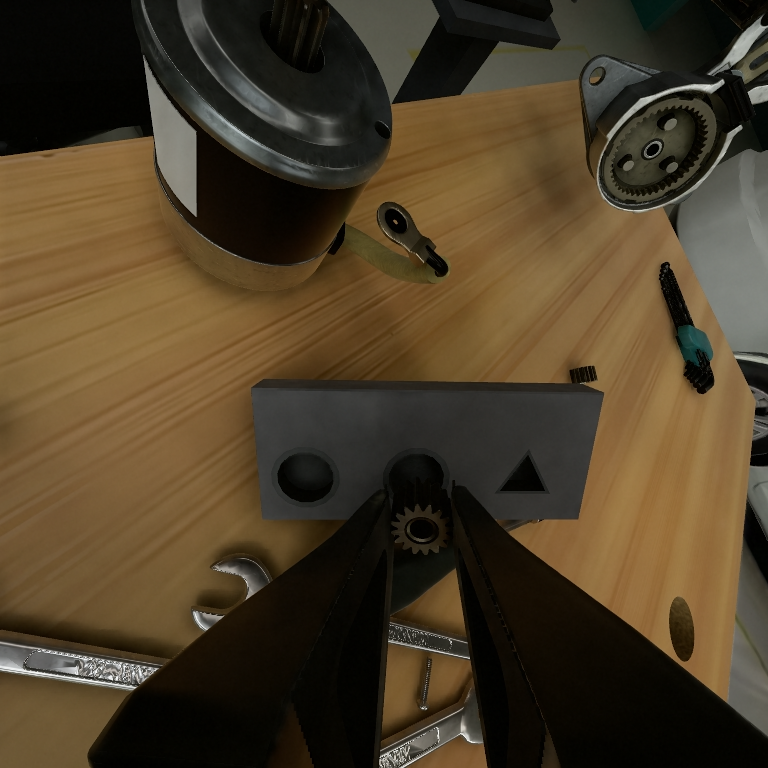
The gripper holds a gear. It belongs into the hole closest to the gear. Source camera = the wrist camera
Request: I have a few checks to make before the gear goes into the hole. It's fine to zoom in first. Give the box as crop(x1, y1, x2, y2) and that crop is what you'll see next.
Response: crop(340, 420, 490, 570)
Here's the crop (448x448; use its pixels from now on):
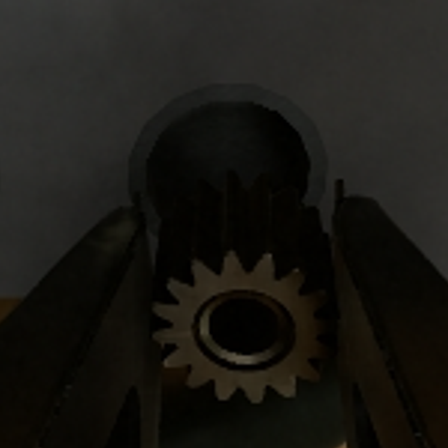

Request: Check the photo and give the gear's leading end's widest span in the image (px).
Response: 170 px

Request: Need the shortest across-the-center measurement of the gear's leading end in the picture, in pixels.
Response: 138 px

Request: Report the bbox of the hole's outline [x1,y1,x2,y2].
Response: [145, 100, 309, 246]

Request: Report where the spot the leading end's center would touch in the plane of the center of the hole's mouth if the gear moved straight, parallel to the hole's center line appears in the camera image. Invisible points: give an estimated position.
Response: [227, 175]

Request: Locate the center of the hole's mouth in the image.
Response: [227, 175]

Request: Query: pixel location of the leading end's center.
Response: [243, 241]

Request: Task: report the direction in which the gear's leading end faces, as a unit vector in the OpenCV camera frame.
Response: [0.11, -0.32, 0.94]

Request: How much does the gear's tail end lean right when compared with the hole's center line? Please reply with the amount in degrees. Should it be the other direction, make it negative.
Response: -8.5

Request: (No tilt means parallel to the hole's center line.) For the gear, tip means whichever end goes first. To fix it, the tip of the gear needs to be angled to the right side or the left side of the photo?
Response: It needs to be angled to the left side.

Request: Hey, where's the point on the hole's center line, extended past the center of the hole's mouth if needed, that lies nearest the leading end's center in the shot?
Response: [243, 241]

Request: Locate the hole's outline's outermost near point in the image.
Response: [210, 101]

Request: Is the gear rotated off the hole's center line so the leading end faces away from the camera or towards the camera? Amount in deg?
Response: Towards, 2.4°

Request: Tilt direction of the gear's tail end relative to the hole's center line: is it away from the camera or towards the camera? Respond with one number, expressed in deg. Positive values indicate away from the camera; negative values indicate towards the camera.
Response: 2.4

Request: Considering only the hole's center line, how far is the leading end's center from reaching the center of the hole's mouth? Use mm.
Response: 13 mm
